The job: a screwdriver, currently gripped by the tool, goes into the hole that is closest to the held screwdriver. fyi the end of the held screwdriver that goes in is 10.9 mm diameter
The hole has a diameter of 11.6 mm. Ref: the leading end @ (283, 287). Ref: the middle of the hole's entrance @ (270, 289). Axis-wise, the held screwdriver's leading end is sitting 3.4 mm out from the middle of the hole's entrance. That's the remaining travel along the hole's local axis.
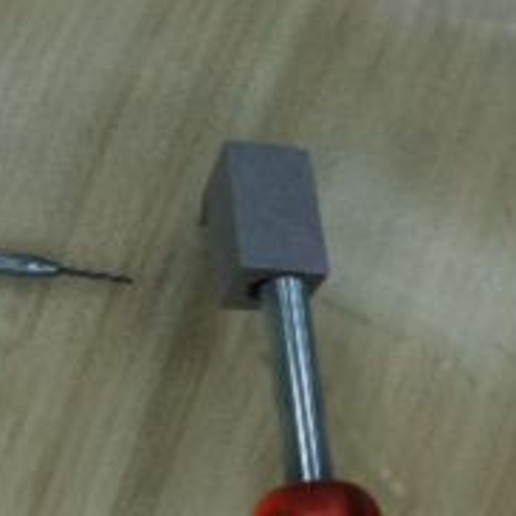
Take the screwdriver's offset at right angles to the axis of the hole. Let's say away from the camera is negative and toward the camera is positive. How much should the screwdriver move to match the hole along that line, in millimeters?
-7 mm
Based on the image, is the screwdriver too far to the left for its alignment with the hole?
No
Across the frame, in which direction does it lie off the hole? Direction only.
right
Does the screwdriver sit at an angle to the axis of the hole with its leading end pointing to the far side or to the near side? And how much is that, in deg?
near side, 2°
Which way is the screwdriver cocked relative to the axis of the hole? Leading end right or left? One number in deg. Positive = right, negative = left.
-1
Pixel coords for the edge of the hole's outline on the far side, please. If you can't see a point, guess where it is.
(272, 300)
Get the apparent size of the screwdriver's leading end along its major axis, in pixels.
47 px
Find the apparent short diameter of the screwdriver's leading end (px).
21 px
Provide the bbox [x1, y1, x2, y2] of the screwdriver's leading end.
[259, 276, 306, 297]
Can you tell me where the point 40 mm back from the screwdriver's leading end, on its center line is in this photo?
(304, 450)
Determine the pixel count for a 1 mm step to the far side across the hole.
2.0
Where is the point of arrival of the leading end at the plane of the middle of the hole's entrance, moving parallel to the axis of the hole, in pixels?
(281, 274)
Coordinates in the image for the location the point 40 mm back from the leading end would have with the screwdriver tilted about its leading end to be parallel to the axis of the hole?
(302, 449)
